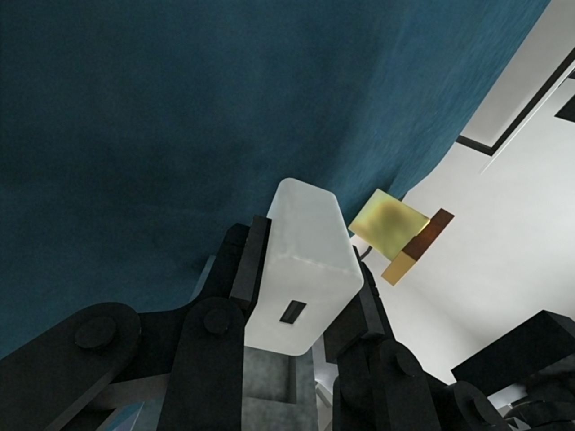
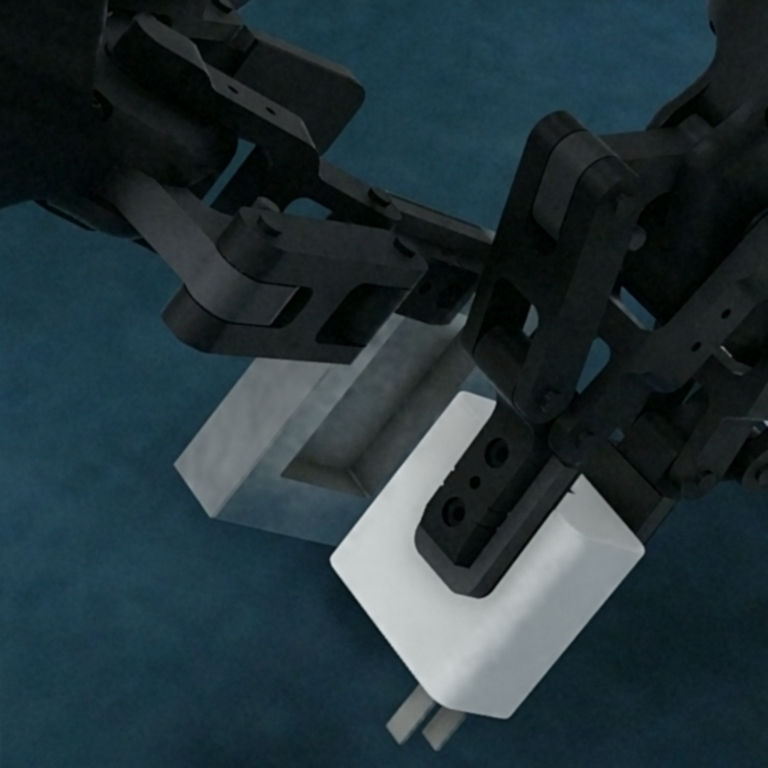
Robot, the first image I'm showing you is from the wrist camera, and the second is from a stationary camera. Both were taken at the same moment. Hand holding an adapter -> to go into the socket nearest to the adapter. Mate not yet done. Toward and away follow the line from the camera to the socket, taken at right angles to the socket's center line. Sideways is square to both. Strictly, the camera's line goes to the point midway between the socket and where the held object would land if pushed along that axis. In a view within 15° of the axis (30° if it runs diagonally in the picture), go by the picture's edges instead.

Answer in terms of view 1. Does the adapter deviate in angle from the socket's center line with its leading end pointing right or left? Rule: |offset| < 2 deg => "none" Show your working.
Leading end at (272, 296)
50 mm back along its center line: (316, 214)
If it were straight, that would be at (315, 212)
The difference has a component of 2.4 px right
At about 2.76 px/mm, that's 2.4 / 2.76 = 0.9 mm
Its back end leans asin(0.9 / 50) = 1° that way, so its leading end points left
Answer: none

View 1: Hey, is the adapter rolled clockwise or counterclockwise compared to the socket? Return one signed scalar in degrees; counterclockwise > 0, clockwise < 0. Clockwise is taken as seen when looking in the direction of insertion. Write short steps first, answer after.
Across its leading end, its midline runs from (247, 289) to (297, 302)
Matched to the socket, that would run from (247, 289) to (297, 302)
So it's rolled about 0°
Answer: 0

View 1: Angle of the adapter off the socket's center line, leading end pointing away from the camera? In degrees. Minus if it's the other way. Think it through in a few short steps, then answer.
If it were straight, the adapter would be seen about 41° from end-on
It's seen about 39° from end-on
Its back end leans 41 - 39 = 2° towards the camera, so its leading end points away from the camera
Answer: 2

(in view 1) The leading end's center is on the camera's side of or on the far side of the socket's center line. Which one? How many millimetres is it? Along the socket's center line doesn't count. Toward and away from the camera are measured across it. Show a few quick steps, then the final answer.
View 1: leading end at (272, 296), socket at (265, 332)
View 2: leading end at (425, 481), socket at (393, 402)
Let g be the gap along the axis, d the offset away from view 1's camera, and s the offset to the right in view 1
s ≈ -5.1 mm
In view 1 it looks 14.8 mm out along the axis: 0.54 g + 0.84 d + 0.03 s = 14.8
In view 2 it looks 18.7 mm out along the axis: 0.82 g + 0.02 d - 0.58 s = 18.7
Solving: g = 19.1 mm, d = 5.5 mm
Answer: Far side, 5.5 mm

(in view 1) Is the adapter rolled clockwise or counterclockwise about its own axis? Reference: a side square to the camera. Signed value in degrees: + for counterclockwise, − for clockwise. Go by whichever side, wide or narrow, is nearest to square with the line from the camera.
19
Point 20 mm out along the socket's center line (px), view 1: (278, 309)
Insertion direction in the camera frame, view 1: [-0.34, 0.80, 0.50]
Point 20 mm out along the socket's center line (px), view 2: (437, 460)
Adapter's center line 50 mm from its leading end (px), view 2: (545, 630)
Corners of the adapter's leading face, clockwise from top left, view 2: (456, 387), (525, 409), (396, 571), (325, 554)
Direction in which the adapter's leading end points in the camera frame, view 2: [-0.51, -0.62, 0.60]
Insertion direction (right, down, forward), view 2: [-0.50, -0.64, 0.58]
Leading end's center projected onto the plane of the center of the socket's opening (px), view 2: (383, 426)
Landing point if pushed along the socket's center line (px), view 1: (261, 318)
